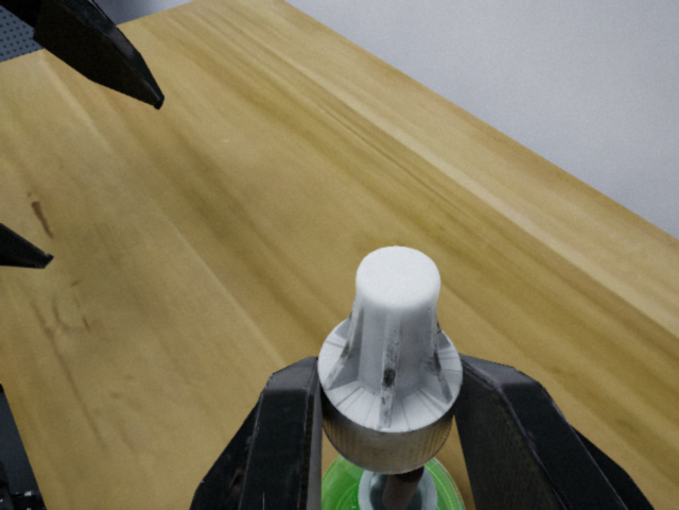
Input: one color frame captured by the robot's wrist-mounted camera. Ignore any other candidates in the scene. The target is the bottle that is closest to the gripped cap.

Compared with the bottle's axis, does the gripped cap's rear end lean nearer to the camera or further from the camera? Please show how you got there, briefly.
Bottom at (385, 407)
30 mm back along its center line: (393, 321)
If it were straight, that would be at (398, 338)
The difference has a component of 15.4 px further from the camera
At about 5.03 px/mm, that's 15.4 / 5.03 = 3.1 mm
Its rear end leans asin(3.1 / 30) = 6° that way, so its bottom points nearer to the camera
Answer: further
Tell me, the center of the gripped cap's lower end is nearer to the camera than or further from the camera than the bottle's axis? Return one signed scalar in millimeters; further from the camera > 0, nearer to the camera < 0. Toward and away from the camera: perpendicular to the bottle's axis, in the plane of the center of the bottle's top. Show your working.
Bottom at (385, 407), bottle at (408, 465)
Gap along the axis ≈ 6.8 mm
Pushed straight on, it lands at (383, 419)
Its miss has a component of 35.2 px further from the camera
Scale that way ≈ 4.49 px/mm
Offset = 35.2 / 4.49 = 7.8 mm
Answer: +7.8
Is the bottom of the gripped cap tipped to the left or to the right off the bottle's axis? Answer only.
right
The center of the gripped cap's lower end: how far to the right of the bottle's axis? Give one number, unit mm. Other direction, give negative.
-7.8
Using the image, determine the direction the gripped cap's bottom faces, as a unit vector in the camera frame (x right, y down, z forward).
[0.02, 0.72, 0.70]
